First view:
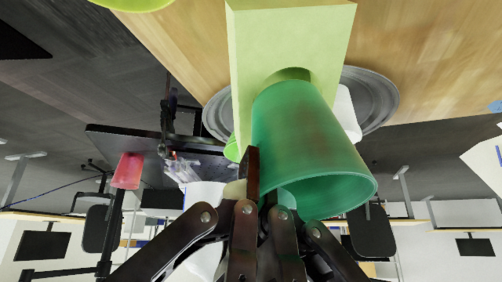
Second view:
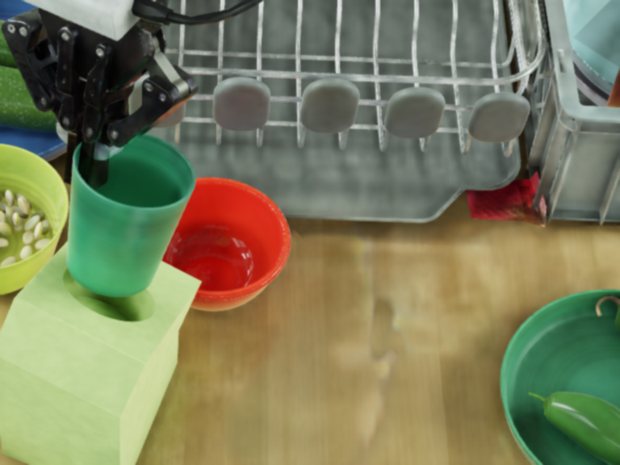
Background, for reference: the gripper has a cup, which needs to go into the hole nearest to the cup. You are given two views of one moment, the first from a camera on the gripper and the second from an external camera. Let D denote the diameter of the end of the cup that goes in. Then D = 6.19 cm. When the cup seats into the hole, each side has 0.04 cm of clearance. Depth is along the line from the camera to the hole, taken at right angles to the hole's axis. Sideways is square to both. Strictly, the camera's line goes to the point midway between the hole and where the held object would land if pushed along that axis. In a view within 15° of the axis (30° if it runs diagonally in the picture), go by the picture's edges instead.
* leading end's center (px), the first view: (285, 105)
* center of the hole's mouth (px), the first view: (288, 102)
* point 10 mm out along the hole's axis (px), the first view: (291, 108)
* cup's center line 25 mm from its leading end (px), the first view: (292, 129)
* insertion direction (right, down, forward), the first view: [-0.20, -0.62, 0.76]
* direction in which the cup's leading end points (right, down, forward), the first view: [-0.11, -0.80, 0.59]
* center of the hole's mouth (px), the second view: (109, 291)
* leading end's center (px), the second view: (109, 268)
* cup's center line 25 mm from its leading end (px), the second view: (117, 239)
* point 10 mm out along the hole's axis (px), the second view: (115, 279)
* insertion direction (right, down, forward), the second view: [-0.41, 0.82, 0.40]
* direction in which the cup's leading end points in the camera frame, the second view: [-0.26, 0.75, 0.62]
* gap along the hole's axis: 12.6 mm
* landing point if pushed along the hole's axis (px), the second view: (102, 284)
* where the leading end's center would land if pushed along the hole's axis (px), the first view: (281, 98)
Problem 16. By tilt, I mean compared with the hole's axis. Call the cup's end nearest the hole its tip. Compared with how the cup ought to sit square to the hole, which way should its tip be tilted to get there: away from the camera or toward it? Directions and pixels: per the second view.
Toward it
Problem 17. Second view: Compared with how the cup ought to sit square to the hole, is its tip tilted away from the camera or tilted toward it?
Away from the camera
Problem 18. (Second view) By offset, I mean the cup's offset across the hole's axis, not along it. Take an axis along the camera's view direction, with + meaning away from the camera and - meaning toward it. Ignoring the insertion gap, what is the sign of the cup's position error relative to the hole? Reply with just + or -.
+
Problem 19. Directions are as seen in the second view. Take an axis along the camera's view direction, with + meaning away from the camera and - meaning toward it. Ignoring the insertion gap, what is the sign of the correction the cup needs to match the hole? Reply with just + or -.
-
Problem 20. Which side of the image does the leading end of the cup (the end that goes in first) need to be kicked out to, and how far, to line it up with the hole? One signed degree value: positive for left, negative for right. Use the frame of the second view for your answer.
7°
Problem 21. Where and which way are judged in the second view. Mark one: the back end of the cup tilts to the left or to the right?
left
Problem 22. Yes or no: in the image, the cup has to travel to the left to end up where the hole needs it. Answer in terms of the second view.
No
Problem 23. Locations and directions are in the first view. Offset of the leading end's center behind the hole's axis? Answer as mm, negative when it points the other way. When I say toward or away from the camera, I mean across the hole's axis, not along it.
-7.3
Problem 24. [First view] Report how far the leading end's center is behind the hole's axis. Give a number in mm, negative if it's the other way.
-7.3
